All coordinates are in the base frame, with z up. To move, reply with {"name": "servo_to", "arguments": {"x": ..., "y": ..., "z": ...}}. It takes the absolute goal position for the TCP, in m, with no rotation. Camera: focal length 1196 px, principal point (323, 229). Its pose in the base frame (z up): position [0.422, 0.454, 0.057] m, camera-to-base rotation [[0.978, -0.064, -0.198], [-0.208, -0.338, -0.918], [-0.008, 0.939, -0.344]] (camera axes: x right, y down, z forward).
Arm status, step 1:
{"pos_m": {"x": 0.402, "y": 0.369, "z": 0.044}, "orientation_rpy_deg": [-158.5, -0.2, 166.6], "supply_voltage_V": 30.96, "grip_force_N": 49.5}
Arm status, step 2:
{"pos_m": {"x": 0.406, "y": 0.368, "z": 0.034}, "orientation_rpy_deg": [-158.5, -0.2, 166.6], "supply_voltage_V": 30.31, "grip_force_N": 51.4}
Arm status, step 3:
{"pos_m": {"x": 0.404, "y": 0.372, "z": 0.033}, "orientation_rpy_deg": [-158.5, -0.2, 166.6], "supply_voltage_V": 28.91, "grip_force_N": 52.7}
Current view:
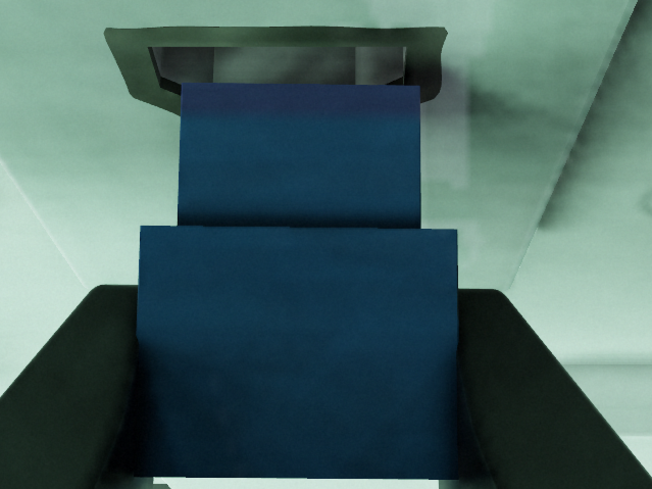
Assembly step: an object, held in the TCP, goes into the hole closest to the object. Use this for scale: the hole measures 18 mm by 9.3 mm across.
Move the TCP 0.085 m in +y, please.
{"name": "servo_to", "arguments": {"x": 0.404, "y": 0.457, "z": 0.033}}

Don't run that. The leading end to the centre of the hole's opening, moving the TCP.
{"name": "servo_to", "arguments": {"x": 0.402, "y": 0.370, "z": 0.030}}

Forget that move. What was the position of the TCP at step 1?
{"x": 0.402, "y": 0.369, "z": 0.044}
